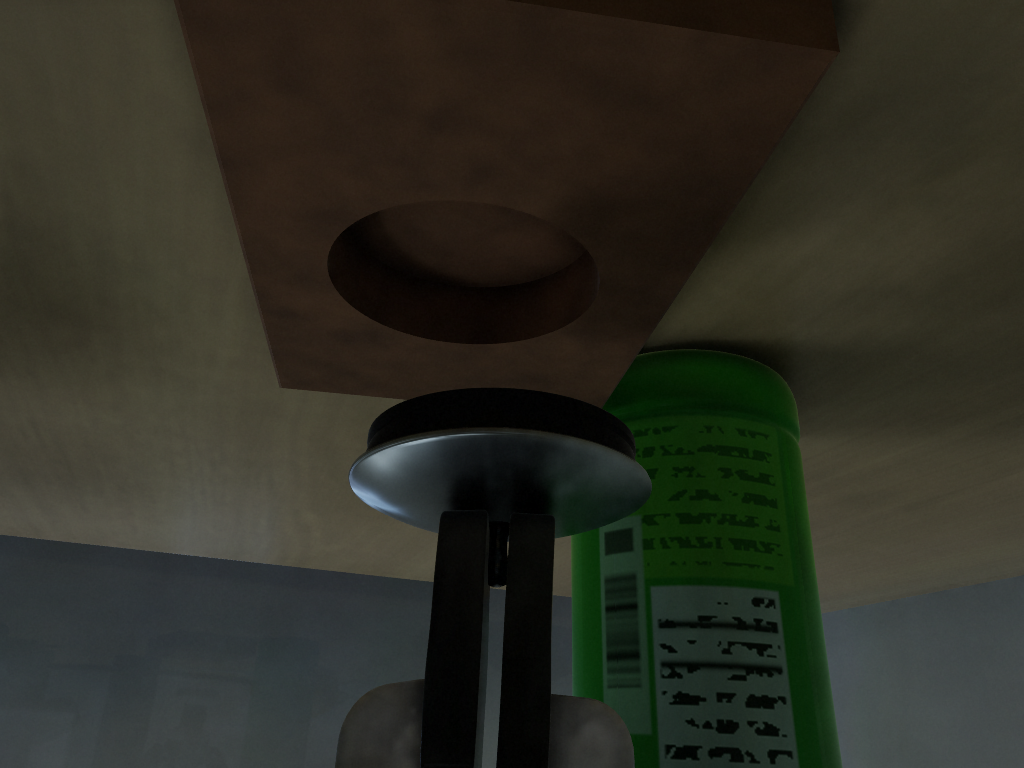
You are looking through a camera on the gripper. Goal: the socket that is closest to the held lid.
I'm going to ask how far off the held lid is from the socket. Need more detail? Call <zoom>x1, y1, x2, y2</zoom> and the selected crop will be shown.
<zoom>220, 110, 810, 700</zoom>
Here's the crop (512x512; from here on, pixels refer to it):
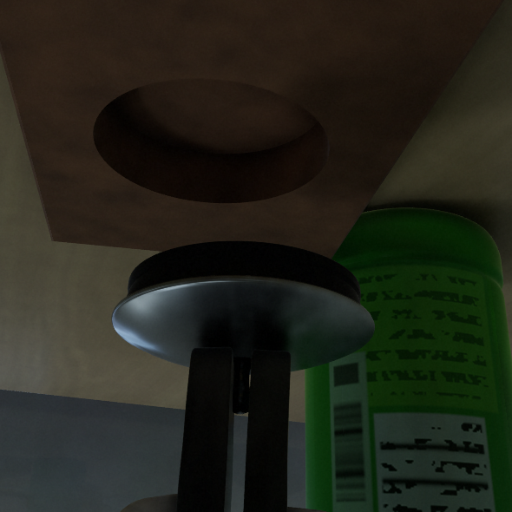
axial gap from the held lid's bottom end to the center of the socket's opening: 34.1 mm
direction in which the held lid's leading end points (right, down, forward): [0.03, -0.89, 0.45]
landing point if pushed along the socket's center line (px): (251,145)

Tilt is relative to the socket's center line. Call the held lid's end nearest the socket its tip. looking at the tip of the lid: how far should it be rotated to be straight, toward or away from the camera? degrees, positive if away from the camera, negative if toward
-3°
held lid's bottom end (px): (244,291)

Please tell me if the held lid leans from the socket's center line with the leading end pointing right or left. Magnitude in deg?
0 degrees
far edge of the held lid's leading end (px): (239,329)
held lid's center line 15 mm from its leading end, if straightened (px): (240,364)
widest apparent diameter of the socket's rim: 237 px
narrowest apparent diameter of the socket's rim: 123 px
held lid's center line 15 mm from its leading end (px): (241,364)

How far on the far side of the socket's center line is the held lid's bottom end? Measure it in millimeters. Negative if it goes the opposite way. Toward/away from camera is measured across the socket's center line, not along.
-3.3

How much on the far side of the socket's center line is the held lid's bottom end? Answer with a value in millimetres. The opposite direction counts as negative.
-3.3
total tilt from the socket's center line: 3 degrees
